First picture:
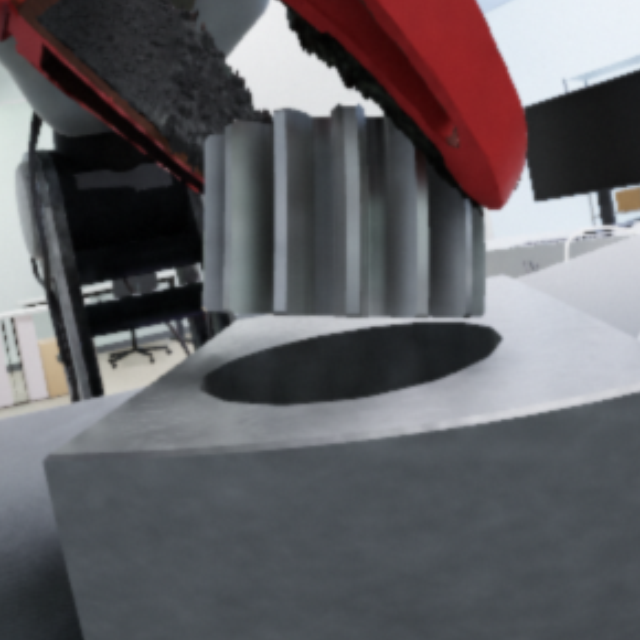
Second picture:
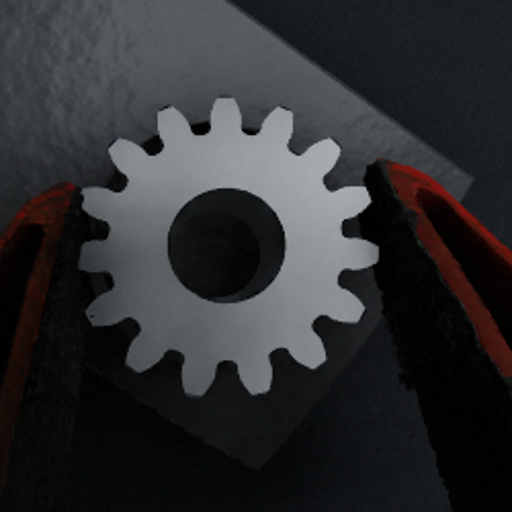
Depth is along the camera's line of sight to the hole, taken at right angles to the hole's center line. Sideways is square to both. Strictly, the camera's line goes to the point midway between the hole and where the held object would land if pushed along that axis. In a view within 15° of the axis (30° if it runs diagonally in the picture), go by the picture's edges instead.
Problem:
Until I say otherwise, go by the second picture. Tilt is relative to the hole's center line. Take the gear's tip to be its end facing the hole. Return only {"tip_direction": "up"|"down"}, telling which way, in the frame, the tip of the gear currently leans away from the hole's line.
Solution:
{"tip_direction": "down"}
